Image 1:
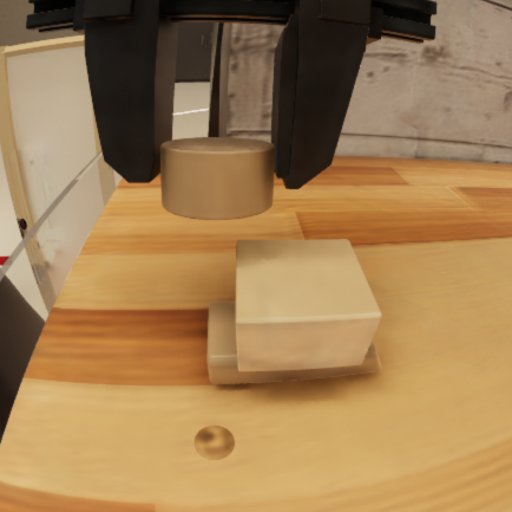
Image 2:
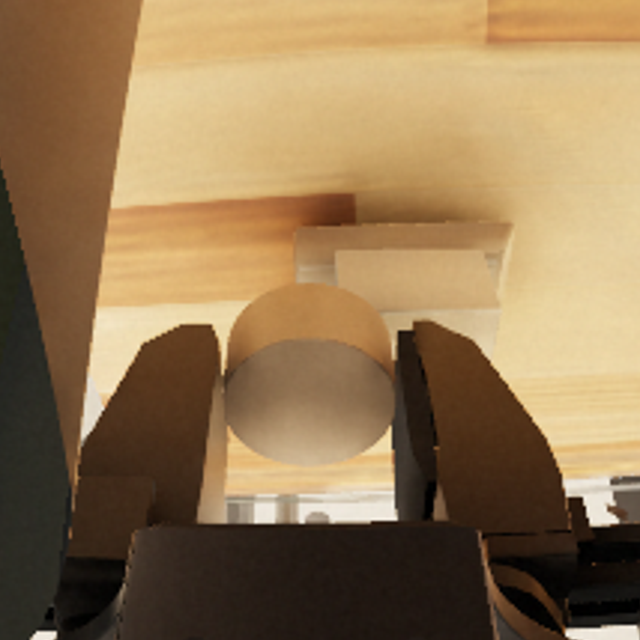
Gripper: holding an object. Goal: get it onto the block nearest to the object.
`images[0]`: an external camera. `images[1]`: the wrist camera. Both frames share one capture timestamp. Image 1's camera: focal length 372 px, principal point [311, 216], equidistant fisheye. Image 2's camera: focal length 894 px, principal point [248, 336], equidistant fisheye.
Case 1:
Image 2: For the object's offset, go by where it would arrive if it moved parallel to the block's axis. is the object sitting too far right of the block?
no

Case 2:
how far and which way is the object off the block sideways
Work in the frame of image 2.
18.2 mm left

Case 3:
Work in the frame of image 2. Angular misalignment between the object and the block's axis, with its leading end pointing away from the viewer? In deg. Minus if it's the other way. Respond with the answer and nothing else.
10

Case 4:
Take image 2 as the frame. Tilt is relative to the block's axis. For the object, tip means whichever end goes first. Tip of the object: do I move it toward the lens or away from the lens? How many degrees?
Toward the lens, 10°

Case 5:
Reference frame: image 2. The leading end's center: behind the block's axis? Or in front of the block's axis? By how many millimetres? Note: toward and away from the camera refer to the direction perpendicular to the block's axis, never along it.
in front, 16.9 mm

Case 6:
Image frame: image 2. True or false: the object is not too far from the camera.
True

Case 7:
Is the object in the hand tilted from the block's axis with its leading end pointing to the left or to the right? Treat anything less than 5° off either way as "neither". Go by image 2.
neither
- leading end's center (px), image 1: [217, 202]
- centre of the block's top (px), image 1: [301, 273]
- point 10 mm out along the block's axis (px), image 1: [305, 234]
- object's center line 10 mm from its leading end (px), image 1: [217, 162]
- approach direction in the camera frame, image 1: [-0.09, 0.88, 0.47]
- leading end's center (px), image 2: [309, 348]
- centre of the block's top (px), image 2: [414, 365]
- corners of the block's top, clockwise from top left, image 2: [336, 310], [504, 309], [481, 411], [334, 413]
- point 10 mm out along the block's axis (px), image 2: [418, 408]
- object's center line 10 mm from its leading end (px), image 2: [309, 388]
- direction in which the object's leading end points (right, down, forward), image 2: [0.05, -0.62, 0.78]
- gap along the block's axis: 9.3 mm
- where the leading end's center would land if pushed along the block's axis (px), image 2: [309, 307]
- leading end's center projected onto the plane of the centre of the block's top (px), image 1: [218, 235]

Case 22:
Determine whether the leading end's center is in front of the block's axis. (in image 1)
no
